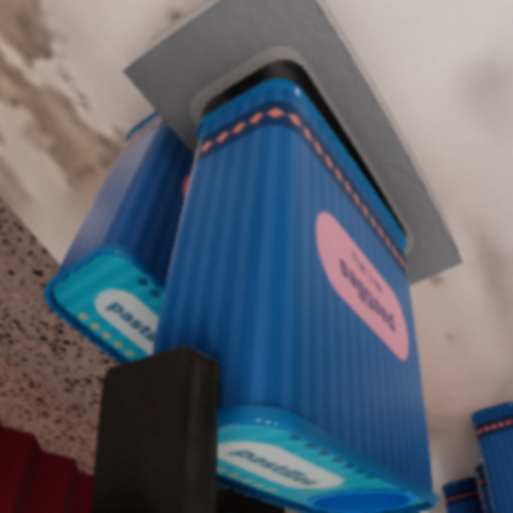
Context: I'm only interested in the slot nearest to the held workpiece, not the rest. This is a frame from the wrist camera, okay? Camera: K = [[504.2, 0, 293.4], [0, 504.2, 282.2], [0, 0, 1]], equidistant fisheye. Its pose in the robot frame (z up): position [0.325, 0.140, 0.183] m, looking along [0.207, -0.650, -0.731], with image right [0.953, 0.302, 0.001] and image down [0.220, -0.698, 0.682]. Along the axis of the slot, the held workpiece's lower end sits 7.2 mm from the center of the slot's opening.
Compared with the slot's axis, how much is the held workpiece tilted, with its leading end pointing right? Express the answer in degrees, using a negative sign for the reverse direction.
2

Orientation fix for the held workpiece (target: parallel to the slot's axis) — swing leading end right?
No

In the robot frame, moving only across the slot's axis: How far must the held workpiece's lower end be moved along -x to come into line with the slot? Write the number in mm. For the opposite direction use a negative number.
-0.7

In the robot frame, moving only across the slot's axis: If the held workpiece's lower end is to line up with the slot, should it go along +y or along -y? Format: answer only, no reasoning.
-y

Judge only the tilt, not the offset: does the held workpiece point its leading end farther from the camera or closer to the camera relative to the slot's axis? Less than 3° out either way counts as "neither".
Closer

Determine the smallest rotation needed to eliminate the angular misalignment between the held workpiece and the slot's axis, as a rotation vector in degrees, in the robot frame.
[-10, -2, 0]

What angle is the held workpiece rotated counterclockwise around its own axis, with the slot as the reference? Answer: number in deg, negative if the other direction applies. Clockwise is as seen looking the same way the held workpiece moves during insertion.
1

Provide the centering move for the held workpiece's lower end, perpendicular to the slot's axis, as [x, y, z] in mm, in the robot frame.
[0.7, -1.4, 0.0]

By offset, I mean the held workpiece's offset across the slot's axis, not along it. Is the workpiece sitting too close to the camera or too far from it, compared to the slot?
Too close

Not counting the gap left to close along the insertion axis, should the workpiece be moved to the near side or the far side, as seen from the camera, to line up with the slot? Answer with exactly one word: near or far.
far

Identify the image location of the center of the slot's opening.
[312, 182]

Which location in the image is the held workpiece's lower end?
[312, 189]

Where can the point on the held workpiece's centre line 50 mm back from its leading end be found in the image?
[314, 323]

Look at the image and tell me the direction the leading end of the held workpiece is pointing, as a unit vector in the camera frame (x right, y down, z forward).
[0.02, -0.80, 0.60]

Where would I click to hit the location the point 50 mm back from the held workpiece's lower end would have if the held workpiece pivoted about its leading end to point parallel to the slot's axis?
[319, 301]

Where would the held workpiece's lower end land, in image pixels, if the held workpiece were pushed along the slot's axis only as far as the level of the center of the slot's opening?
[312, 178]

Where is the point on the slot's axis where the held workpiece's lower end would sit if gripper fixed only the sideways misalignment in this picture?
[313, 193]

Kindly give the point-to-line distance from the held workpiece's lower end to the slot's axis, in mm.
1.5 mm
